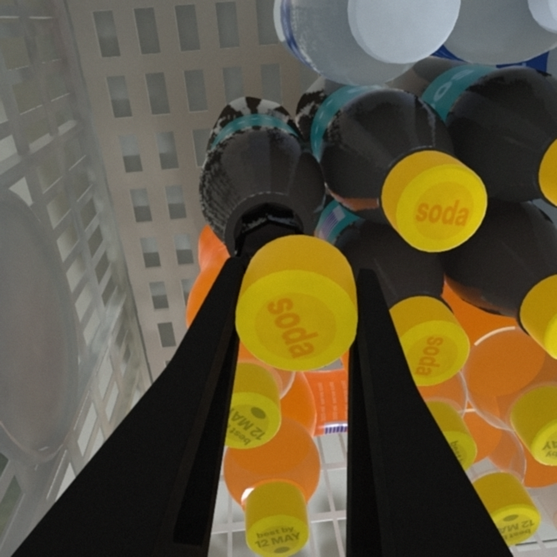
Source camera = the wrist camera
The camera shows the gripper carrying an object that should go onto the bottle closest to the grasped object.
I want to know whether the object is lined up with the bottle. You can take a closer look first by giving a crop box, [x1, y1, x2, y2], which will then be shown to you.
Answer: [180, 150, 400, 370]
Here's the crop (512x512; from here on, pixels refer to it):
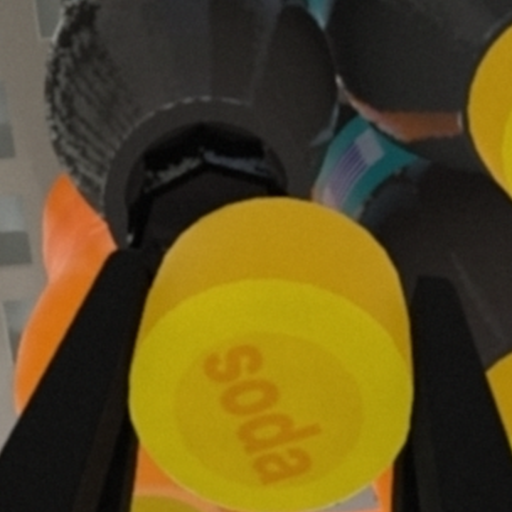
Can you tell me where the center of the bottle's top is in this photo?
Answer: (214, 243)
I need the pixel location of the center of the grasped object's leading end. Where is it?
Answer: (277, 312)
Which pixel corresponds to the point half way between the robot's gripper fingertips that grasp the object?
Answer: (278, 290)
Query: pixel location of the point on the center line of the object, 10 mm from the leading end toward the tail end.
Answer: (273, 361)
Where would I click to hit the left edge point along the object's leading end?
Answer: (154, 327)
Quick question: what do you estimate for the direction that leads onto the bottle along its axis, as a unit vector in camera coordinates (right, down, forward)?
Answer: [-0.08, -0.45, 0.89]
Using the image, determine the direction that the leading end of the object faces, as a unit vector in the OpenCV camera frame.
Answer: [0.08, -0.49, 0.87]
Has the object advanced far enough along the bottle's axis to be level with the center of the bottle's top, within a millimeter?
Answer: no
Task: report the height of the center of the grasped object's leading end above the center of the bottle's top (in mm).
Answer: 28.3 mm
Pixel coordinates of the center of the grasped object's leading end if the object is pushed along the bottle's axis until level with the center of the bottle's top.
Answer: (252, 212)
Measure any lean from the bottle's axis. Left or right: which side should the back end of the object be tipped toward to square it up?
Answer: Right
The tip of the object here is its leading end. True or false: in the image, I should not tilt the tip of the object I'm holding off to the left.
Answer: False
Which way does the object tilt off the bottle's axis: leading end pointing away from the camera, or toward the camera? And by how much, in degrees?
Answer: toward, 1°
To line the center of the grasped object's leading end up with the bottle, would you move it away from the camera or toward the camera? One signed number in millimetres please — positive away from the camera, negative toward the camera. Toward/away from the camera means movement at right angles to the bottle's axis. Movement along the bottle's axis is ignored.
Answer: 3.3
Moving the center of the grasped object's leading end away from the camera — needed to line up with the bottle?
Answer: yes
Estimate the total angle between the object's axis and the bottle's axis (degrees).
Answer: 9°
